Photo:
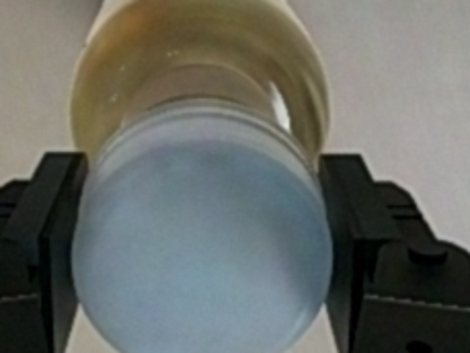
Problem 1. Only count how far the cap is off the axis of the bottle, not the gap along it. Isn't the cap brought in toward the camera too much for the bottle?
Yes
